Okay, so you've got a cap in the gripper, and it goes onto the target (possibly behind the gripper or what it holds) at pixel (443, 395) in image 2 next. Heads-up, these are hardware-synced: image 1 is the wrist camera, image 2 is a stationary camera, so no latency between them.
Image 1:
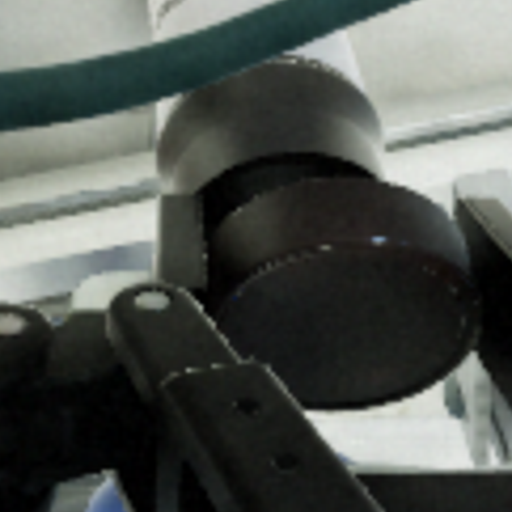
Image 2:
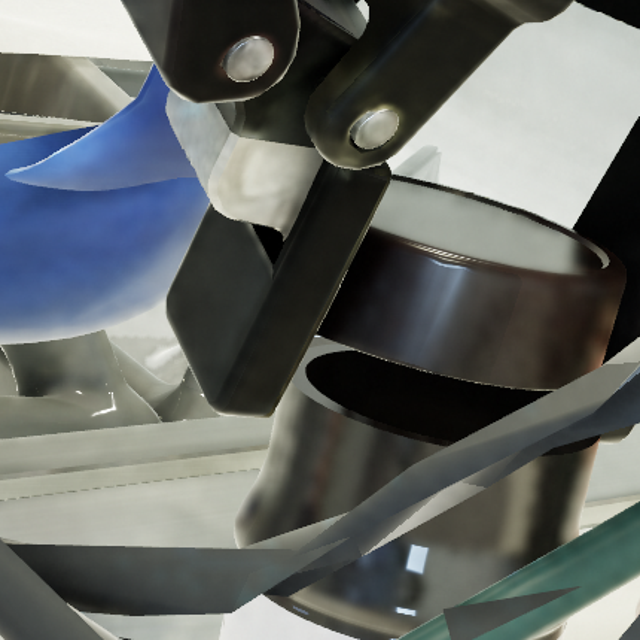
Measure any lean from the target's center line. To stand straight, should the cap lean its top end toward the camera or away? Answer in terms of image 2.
toward
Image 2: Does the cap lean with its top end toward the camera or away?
away
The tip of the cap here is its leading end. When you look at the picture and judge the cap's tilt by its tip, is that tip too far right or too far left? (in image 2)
The tip is too far left.
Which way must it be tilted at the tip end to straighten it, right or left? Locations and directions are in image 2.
right
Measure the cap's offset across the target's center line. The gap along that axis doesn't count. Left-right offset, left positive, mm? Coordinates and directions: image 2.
4.6 mm
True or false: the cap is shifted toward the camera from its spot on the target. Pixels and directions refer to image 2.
True
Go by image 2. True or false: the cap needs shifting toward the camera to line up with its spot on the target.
False
